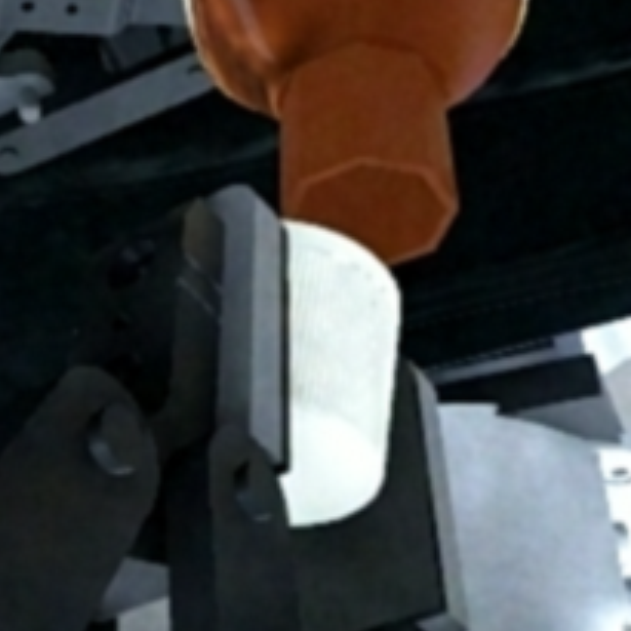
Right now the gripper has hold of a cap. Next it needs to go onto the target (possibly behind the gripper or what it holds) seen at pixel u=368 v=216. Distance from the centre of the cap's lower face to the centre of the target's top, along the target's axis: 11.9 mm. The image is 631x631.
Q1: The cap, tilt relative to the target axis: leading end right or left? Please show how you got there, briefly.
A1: Leading end at (285, 294)
10 mm back along its center line: (274, 358)
If it were straight, that would be at (285, 359)
The difference has a component of 11.6 px left
At about 8.18 px/mm, that's 11.6 / 8.18 = 1.4 mm
Its tail end leans asin(1.4 / 10) = 8° that way, so its leading end points right
Final answer: Right

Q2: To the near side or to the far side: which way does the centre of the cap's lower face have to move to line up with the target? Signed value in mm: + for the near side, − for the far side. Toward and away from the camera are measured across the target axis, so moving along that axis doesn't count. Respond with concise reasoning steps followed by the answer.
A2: Leading end at (285, 294), target at (368, 216)
Gap along the axis ≈ 11.9 mm
Pushed straight on, it lands at (285, 224)
Its miss has a component of 4.8 px to the far side
Scale that way ≈ 4.9 px/mm
Offset = 4.8 / 4.9 = 1.0 mm
Final answer: 1.0
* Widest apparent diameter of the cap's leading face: 228 px
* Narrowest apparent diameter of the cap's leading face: 138 px
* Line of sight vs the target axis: 49°
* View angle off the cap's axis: 53°
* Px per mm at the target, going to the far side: 4.9
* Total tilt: 8°
